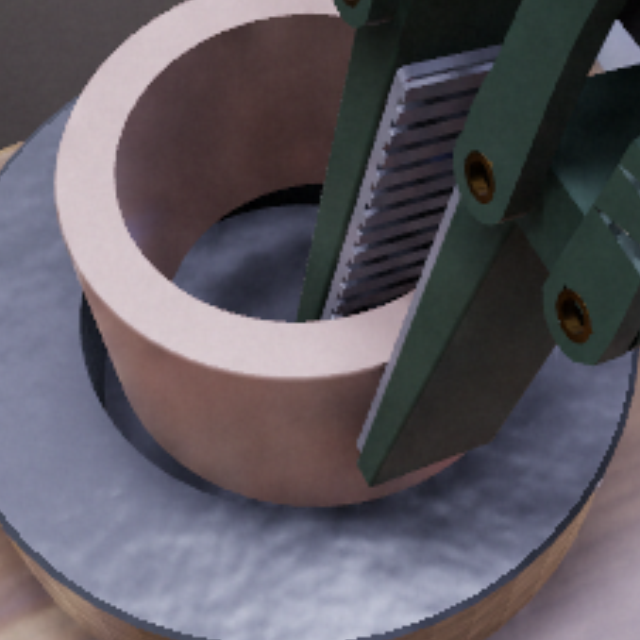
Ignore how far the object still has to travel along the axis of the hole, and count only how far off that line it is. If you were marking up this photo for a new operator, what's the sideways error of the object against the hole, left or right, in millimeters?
Right, 5.3 mm

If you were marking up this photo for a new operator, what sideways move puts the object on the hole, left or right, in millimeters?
Left, 5.3 mm

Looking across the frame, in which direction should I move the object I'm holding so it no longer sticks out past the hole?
To the left.

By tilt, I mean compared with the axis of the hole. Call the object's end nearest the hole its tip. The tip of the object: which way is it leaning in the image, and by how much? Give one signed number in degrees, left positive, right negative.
-2°

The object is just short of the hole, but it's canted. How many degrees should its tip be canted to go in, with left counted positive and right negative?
+2°

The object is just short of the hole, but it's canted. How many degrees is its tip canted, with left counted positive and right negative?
-2°

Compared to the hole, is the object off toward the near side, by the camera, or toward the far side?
Toward the near side, 4.4 mm.

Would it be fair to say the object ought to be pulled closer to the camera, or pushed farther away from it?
pushed

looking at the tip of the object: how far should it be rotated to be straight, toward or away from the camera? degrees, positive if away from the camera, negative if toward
+3°

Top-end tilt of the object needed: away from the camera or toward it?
The top end needs tilting 3° toward the camera.
